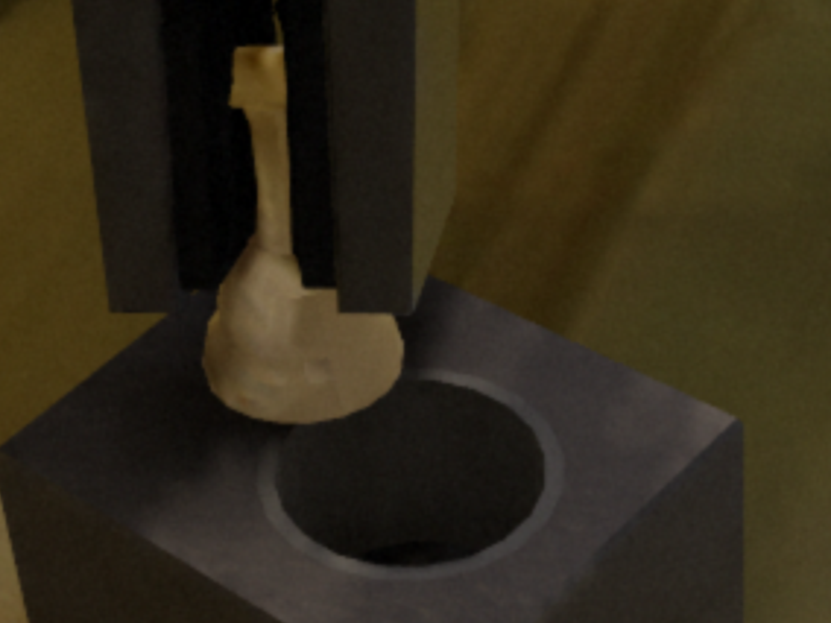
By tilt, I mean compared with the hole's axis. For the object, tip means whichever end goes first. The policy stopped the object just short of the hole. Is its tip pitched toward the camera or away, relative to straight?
Its tip is pitched toward the camera.
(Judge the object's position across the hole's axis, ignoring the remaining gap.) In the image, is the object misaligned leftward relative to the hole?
Yes
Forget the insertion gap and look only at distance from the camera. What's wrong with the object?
Too far from the camera.
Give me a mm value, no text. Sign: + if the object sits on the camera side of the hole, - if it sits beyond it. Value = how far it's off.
-9.3
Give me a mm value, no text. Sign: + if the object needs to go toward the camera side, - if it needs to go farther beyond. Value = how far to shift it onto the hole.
9.3
